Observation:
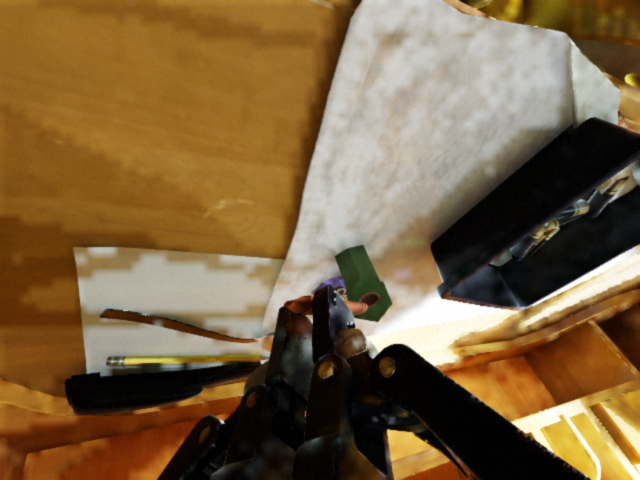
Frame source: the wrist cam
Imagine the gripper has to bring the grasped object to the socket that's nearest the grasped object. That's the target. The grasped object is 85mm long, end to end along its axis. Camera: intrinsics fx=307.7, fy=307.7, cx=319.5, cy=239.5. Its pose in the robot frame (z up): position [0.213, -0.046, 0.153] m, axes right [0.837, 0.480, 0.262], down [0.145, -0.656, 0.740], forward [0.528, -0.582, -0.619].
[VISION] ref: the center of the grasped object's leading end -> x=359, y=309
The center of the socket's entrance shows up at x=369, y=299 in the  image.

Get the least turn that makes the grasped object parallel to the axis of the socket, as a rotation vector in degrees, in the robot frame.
[0, 8, -13]

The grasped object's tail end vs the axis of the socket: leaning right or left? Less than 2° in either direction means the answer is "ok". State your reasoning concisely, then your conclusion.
Leading end at x=359, y=309
50 mm back along its center line: x=325, y=306
If it were straight, that would be at x=353, y=308
The difference has a component of 28.4 px left
At about 2.11 px/mm, that's 28.4 / 2.11 = 13.5 mm
Its tail end leans asin(13.5 / 50) = 16° that way, so its leading end points right
So: left

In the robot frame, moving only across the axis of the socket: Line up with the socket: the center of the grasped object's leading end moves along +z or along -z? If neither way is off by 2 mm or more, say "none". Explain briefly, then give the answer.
Move right ≈ 5.9 mm, along [0.73, 0.60, 0.33]
Move down in the image ≈ -6.1 mm, along [0.02, -0.51, 0.86]
z: 5.9 × 0.33 + -6.1 × 0.86 = -3.3 mm
So: -z

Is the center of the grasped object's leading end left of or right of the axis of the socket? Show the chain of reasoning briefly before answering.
Leading end at x=359, y=309, socket at x=369, y=299
Gap along the axis ≈ 11.1 mm
Pushed straight in, it lands at x=360, y=309
Its miss has a component of 9.1 px left
Scale that way ≈ 1.54 px/mm
Offset = 9.1 / 1.54 = 5.9 mm
So: left

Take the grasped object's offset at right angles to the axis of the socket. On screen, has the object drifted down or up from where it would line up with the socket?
Down

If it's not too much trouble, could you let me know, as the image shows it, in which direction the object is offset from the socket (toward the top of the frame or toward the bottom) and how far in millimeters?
Toward the bottom of the frame, 6.1 mm

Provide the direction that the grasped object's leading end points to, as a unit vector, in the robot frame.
[0.86, -0.44, -0.27]
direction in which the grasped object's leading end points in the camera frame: [0.43, 0.22, 0.87]
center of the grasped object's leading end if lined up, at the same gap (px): x=368, y=299
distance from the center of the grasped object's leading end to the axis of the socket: 8.4 mm
